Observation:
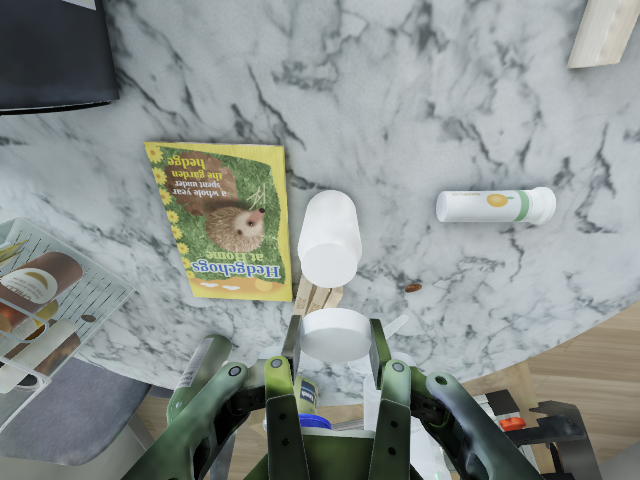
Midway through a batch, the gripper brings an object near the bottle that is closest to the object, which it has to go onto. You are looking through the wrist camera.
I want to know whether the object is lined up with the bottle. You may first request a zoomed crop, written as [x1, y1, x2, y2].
[240, 200, 420, 380]
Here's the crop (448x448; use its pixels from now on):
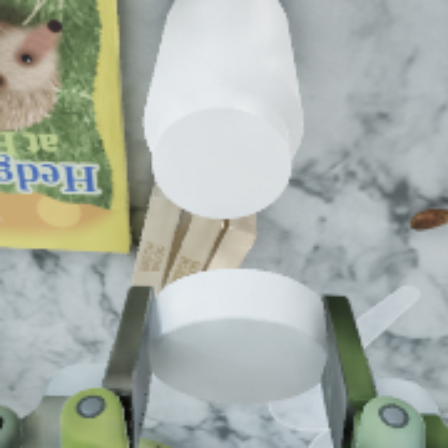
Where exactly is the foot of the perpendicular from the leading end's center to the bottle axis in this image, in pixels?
(218, 249)
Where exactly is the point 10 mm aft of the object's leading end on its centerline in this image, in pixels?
(238, 354)
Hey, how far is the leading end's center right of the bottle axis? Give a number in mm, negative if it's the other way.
5.4
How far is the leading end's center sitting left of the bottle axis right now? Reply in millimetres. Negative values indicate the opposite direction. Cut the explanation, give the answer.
-5.4
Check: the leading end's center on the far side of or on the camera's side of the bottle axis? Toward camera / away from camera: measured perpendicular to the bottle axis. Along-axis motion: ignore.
far side
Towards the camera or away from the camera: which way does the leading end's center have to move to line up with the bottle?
towards
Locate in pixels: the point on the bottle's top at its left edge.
(151, 164)
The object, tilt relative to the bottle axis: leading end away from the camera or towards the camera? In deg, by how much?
towards, 10 degrees
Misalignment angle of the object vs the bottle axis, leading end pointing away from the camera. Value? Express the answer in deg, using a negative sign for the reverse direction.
-10
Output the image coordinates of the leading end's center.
(238, 318)
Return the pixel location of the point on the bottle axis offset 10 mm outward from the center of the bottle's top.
(220, 188)
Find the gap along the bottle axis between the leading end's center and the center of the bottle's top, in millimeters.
33.7 mm
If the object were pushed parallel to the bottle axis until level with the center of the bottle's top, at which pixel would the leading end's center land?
(238, 230)
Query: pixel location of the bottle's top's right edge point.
(292, 168)
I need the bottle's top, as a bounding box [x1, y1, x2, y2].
[152, 107, 292, 219]
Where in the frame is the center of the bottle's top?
(221, 166)
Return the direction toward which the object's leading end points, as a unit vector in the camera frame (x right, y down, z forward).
[0.05, -0.66, 0.75]
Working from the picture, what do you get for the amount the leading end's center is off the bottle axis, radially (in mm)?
25.5 mm
